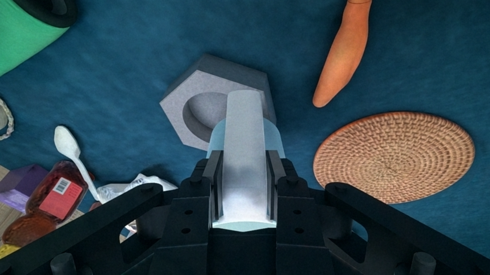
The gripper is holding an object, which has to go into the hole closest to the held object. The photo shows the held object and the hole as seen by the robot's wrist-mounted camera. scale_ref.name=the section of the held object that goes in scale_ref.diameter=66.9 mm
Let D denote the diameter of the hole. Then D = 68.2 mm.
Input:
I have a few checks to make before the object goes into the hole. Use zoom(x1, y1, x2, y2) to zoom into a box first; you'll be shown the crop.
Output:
zoom(150, 40, 360, 250)
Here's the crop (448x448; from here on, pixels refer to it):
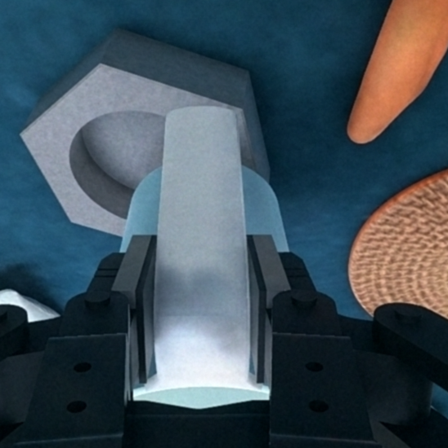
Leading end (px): (204, 209)
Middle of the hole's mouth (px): (145, 173)
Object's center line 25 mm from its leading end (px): (204, 253)
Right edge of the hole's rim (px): (221, 192)
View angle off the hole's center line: 46°
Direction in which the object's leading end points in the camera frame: [0.00, -0.71, 0.70]
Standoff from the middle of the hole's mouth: 6 mm
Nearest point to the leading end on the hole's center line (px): (142, 183)
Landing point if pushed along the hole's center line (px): (206, 199)
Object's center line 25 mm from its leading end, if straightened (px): (195, 253)
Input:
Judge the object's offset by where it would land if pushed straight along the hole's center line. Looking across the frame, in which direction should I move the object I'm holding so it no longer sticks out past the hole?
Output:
To the left.
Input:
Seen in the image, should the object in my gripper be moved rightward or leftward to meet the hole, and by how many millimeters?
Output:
Leftward, 29 mm
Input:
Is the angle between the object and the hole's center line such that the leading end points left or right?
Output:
Left
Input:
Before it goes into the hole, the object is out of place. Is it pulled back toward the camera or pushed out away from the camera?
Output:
Pushed out
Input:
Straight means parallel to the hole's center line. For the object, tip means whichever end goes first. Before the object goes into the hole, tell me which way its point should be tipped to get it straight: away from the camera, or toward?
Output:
Toward
